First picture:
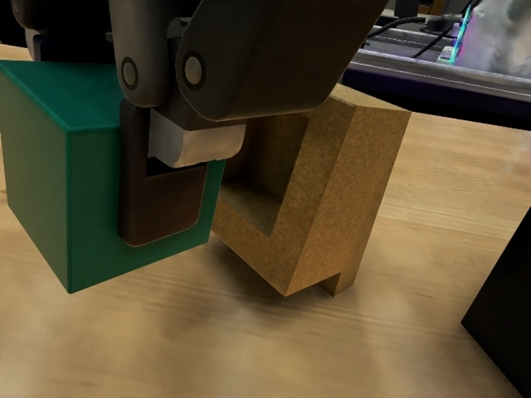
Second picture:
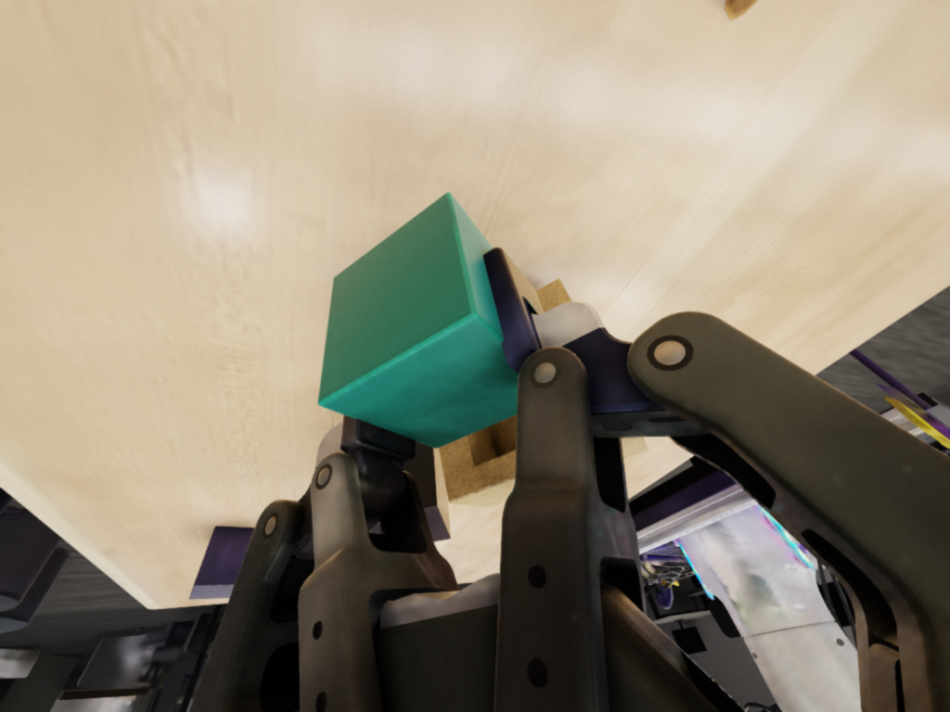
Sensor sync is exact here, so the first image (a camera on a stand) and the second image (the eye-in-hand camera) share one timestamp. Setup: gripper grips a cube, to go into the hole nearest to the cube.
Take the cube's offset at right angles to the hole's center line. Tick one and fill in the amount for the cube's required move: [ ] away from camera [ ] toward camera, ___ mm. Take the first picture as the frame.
Toward camera, 0.9 mm

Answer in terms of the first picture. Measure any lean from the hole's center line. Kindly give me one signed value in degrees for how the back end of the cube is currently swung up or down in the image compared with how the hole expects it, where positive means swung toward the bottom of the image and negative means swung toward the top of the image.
+6°

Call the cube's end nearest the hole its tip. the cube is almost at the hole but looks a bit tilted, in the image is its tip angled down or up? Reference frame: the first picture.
its tip is angled up.

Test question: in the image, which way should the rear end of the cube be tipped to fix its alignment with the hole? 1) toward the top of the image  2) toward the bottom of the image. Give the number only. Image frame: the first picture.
1

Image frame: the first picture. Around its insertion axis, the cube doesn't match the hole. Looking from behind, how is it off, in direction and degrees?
Clockwise by 3°

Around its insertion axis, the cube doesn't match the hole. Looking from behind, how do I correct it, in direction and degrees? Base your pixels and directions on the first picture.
Counter-clockwise by 3°

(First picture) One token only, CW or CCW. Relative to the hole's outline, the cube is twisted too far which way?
CW

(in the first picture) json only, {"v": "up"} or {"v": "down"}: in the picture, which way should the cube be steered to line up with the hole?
{"v": "down"}
